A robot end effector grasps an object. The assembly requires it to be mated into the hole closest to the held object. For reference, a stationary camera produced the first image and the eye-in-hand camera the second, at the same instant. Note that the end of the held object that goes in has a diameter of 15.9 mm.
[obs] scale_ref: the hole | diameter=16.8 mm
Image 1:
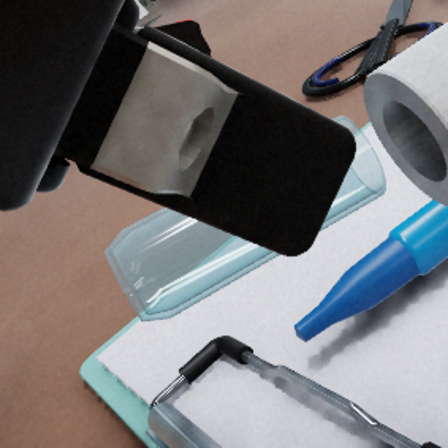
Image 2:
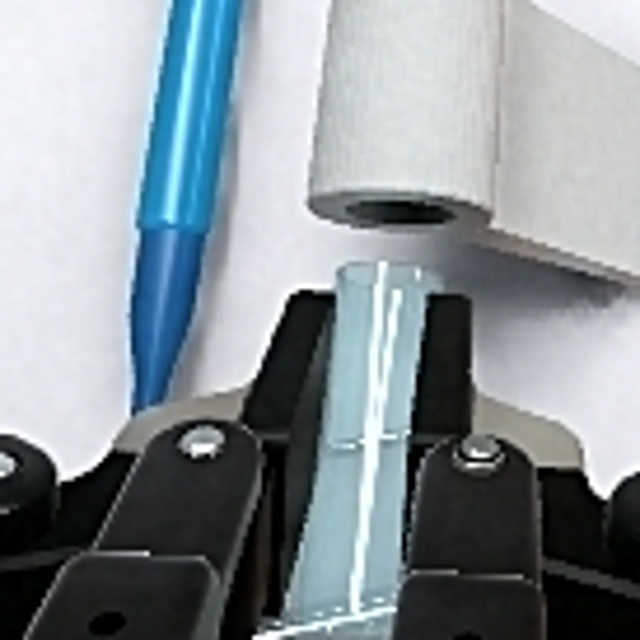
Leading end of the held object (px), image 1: [359, 155]
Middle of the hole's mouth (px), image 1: [413, 141]
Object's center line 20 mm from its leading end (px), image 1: [259, 211]
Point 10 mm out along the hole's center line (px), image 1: [368, 172]
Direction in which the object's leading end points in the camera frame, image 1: [0.86, -0.46, 0.20]
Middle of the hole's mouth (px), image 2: [400, 213]
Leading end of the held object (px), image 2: [390, 276]
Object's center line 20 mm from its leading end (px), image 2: [373, 426]
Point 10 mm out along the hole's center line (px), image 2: [394, 282]
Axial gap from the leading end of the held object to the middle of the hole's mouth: 10 mm
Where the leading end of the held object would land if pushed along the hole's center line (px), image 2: [396, 208]
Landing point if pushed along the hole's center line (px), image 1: [404, 125]
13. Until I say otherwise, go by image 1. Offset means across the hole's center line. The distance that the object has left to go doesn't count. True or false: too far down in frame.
False
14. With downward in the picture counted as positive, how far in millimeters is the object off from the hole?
-3 mm
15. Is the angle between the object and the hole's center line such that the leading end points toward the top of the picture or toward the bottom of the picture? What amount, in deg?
5° down
